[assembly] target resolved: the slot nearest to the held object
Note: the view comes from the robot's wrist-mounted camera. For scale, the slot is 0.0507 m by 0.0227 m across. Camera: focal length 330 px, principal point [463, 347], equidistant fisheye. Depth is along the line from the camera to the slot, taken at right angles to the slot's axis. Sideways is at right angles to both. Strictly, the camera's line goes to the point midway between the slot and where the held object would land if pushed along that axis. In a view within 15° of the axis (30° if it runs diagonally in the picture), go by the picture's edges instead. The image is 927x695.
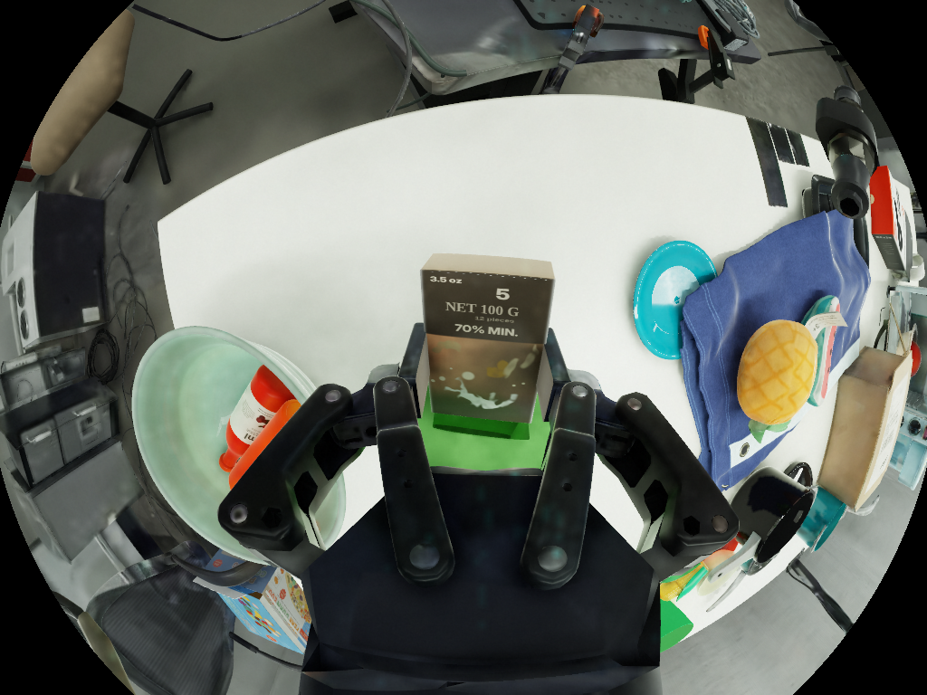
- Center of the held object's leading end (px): [483, 404]
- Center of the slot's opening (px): [482, 417]
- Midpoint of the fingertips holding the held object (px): [483, 339]
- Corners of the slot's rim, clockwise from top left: [436, 393], [526, 406], [529, 441], [432, 429]
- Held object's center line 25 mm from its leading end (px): [485, 365]
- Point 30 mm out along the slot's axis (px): [498, 381]
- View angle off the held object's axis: 45°
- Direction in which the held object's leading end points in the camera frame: [0.00, 0.82, 0.58]
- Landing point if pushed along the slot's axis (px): [479, 414]
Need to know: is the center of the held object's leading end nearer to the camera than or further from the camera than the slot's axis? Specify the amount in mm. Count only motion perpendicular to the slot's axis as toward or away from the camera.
1.1 mm further
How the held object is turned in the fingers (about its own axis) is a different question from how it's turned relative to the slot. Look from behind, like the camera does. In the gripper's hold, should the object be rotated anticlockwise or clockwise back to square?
It should be rotated anticlockwise by 7 degrees.
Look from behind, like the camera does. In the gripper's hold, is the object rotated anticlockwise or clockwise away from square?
It's rotated clockwise by 7 degrees.
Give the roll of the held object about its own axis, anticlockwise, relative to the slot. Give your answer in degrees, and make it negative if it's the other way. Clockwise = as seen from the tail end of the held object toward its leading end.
-8
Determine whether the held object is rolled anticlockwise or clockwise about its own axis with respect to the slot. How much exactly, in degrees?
8° clockwise
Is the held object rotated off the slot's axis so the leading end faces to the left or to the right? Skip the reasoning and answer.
Right
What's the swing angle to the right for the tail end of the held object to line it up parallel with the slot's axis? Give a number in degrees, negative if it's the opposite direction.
13
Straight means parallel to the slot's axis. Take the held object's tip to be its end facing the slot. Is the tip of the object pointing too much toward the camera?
Yes
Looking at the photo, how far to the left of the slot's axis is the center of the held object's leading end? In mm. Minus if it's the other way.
2.4
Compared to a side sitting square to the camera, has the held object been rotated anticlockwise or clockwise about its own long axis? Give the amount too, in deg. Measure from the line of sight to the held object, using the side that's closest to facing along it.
5° clockwise
